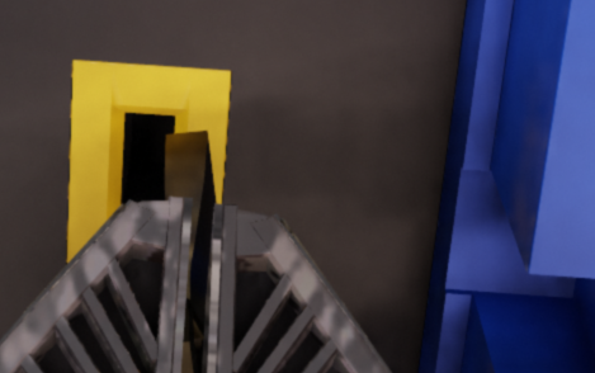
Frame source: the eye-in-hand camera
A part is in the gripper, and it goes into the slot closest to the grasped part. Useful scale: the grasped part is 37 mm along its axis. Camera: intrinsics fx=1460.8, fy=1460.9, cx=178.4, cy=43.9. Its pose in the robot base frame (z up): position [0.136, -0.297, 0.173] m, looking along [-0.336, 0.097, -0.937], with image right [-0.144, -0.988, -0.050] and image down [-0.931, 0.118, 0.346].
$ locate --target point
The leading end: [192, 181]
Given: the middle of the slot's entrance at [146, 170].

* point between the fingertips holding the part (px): [197, 260]
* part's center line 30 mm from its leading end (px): [187, 331]
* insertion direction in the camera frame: [0.05, -0.35, 0.94]
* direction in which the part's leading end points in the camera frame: [0.02, -0.34, 0.94]
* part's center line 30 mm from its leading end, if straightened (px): [178, 332]
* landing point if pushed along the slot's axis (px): [197, 133]

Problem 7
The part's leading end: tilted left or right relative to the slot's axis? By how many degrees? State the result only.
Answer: left, 1°

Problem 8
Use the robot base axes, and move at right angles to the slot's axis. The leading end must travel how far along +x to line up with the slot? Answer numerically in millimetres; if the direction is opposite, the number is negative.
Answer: -3.9

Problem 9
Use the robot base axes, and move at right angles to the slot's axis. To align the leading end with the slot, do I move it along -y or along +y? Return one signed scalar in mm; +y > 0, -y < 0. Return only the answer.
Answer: +6.5

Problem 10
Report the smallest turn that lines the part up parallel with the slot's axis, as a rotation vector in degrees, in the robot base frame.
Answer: [-1, 0, 0]

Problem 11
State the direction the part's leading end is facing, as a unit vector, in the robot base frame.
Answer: [0.00, 0.03, -1.00]

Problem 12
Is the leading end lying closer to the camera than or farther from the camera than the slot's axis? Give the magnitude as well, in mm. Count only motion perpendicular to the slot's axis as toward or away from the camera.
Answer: closer, 5.4 mm

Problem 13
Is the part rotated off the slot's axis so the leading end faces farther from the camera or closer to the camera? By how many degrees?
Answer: 0°

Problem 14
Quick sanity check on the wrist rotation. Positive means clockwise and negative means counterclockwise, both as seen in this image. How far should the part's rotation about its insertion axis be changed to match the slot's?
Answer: 10°

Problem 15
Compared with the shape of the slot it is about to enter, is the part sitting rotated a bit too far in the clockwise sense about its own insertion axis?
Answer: No

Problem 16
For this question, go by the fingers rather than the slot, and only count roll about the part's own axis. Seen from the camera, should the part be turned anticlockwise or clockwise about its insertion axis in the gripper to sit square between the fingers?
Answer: Clockwise

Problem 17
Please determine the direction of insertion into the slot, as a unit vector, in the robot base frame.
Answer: [0.00, 0.00, -1.00]
